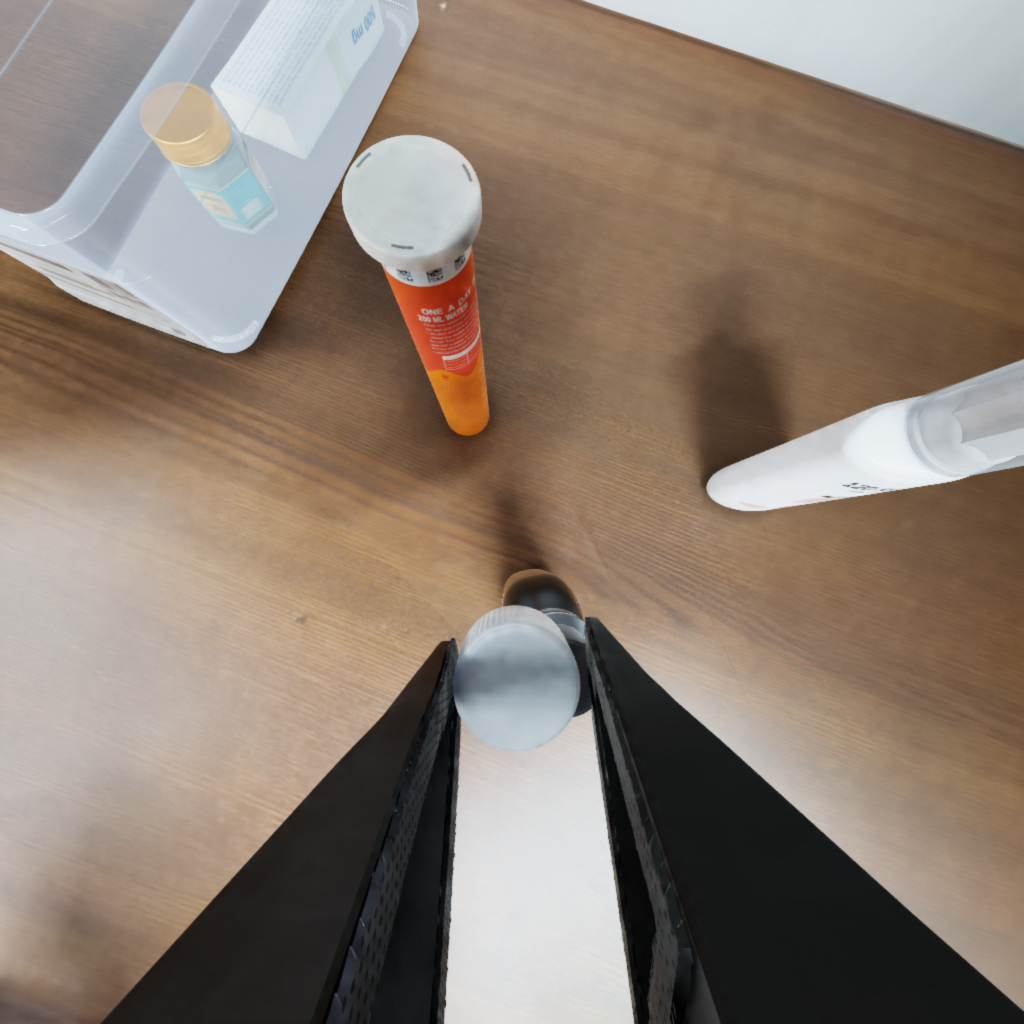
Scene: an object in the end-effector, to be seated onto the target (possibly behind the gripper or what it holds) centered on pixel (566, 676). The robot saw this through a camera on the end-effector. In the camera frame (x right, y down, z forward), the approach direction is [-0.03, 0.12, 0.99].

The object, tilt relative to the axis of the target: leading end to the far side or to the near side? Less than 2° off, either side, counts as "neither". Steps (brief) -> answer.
If it were straight, the object would be seen about 16° from end-on
It's seen about 21° from end-on
Its back end leans 21 - 16 = 5° to the far side, so its leading end points to the near side
=> near side
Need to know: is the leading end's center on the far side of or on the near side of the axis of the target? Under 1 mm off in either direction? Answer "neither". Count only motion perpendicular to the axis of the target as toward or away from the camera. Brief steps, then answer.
Leading end at (514, 660), target at (566, 676)
Gap along the axis ≈ 3.2 mm
Pushed straight on, it lands at (514, 656)
Its miss has a component of 36.1 px to the near side
Scale that way ≈ 3.69 px/mm
Offset = 36.1 / 3.69 = 9.8 mm
=> near side
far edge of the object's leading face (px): (532, 713)
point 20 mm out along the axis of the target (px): (582, 707)
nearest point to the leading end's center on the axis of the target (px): (568, 680)
